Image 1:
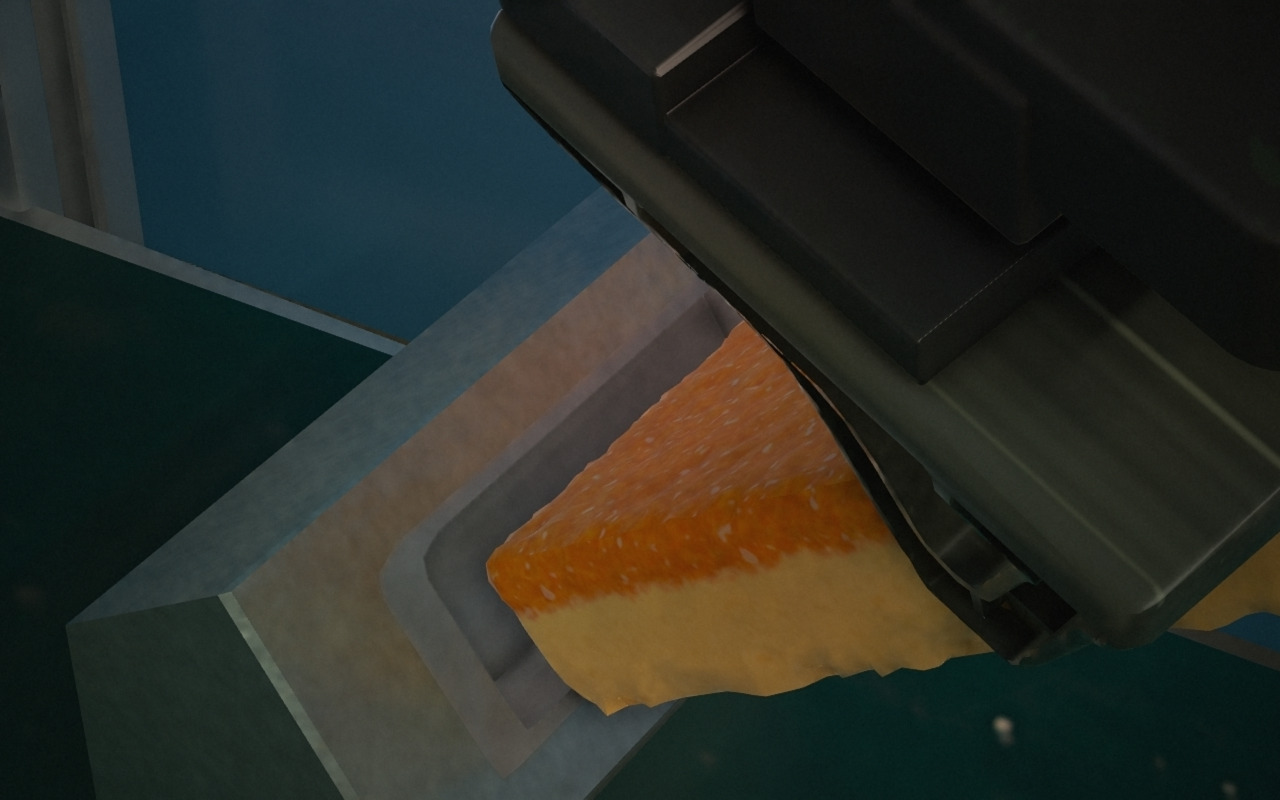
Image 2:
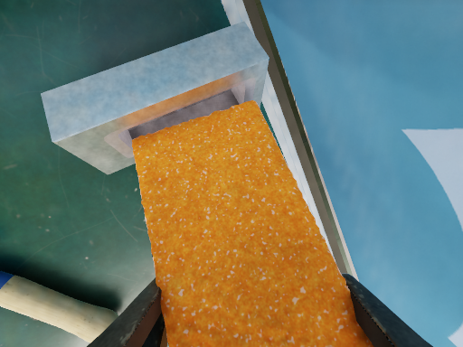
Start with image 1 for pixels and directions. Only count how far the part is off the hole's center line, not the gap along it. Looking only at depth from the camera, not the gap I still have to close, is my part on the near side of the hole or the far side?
It's on the far side.
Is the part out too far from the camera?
Yes
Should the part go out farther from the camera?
No
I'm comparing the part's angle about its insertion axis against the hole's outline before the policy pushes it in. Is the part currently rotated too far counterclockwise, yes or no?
Yes.
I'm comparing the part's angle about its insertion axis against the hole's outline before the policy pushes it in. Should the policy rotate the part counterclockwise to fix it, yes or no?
No.
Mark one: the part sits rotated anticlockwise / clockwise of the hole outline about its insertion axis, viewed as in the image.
anticlockwise
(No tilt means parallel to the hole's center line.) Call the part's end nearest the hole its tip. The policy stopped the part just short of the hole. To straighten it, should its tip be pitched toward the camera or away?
Its tip should be pitched toward the camera.
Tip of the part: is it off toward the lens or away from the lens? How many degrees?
Away from the lens, 8.0°
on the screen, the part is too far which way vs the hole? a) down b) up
a
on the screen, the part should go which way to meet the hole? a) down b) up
b
